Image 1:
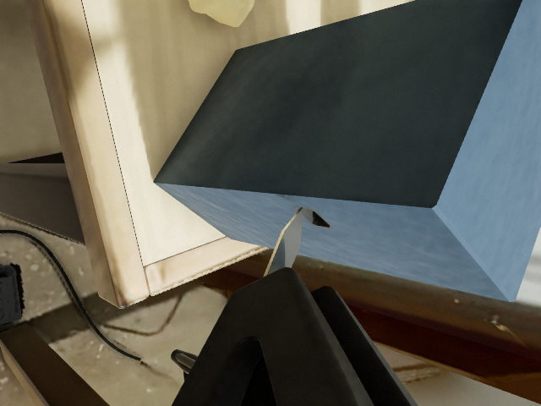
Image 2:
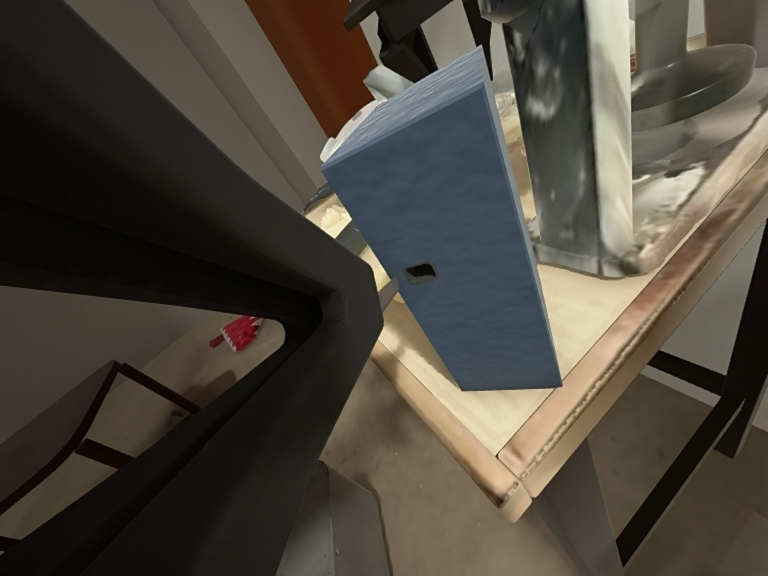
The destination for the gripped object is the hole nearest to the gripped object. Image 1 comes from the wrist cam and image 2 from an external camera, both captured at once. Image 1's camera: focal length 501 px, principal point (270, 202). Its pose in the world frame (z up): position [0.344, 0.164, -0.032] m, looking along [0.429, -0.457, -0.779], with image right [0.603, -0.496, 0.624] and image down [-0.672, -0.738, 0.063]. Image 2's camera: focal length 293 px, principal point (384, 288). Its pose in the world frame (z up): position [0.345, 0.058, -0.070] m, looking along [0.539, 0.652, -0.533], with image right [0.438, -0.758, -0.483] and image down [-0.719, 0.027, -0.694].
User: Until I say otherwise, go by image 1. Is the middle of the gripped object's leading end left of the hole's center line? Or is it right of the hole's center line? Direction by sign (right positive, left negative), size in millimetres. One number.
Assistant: -3.3

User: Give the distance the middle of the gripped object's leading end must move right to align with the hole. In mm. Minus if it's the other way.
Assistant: +3.3

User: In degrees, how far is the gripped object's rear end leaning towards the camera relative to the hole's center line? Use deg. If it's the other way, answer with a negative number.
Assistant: +12

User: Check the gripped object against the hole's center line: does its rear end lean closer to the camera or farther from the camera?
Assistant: closer

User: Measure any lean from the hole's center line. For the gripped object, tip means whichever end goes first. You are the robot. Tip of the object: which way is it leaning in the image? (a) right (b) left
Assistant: b

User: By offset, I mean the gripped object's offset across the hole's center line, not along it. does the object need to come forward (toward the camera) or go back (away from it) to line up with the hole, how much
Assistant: back, 5.6 mm
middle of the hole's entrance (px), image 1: (313, 217)
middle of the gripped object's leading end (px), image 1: (301, 207)
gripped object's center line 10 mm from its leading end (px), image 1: (286, 245)
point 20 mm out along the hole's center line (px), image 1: (274, 295)
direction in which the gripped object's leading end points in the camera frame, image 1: [0.35, -0.80, 0.49]
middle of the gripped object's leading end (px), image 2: (397, 275)
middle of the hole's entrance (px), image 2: (420, 273)
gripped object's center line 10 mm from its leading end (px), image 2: (384, 294)
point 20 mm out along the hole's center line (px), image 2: (409, 329)
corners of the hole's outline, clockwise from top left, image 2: (403, 269), (429, 262), (438, 278), (412, 284)
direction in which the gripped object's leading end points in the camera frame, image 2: [0.38, -0.53, 0.76]
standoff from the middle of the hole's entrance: 0.9 mm
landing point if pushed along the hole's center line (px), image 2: (398, 273)
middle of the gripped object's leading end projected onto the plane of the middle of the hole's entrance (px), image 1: (303, 204)

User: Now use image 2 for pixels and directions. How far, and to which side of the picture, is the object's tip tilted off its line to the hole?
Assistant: 10° to the right

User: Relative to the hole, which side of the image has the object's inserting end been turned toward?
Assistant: Right
